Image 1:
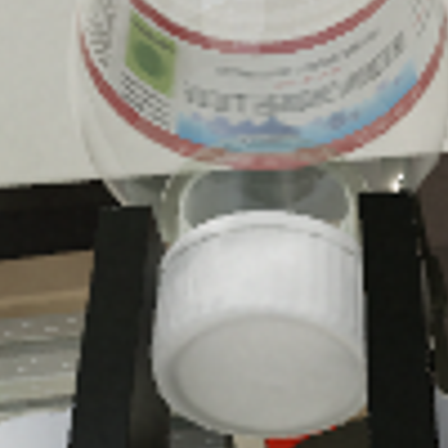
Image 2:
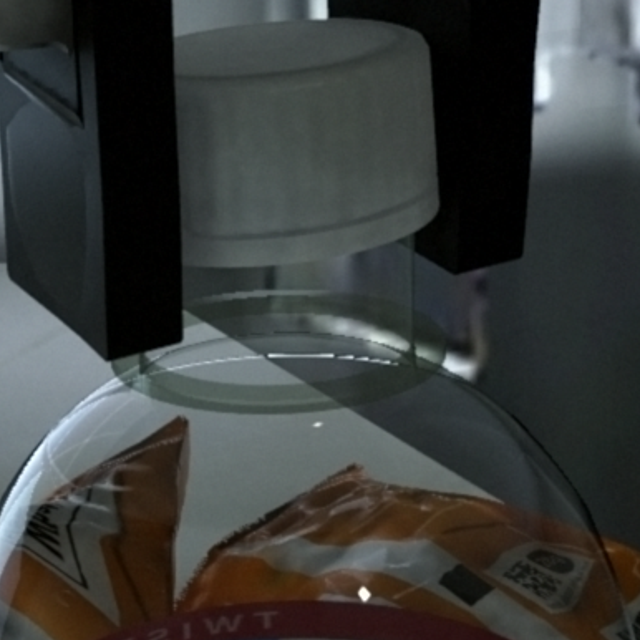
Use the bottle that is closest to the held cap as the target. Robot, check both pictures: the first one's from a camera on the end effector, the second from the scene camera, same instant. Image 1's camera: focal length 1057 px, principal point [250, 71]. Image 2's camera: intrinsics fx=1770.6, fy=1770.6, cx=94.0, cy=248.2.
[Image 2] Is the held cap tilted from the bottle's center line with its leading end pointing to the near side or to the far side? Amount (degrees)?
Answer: 1 deg to the far side
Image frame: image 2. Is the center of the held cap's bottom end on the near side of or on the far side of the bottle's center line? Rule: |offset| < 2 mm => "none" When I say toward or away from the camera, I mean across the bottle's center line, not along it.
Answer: none
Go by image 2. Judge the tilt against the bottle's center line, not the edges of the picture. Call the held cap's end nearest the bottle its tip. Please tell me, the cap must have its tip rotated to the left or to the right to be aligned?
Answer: To the left.
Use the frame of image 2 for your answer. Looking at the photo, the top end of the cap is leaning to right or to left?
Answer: left
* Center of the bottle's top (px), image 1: [266, 218]
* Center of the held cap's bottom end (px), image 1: [266, 284]
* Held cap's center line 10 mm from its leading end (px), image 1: [264, 347]
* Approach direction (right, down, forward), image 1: [-0.01, -0.63, 0.78]
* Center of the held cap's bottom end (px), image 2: [272, 214]
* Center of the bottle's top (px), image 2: [276, 336]
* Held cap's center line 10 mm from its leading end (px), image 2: [263, 102]
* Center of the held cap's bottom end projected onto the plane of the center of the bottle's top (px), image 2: [277, 338]
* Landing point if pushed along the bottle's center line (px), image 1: [265, 221]
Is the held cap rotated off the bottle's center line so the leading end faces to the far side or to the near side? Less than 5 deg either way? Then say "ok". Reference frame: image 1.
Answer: ok
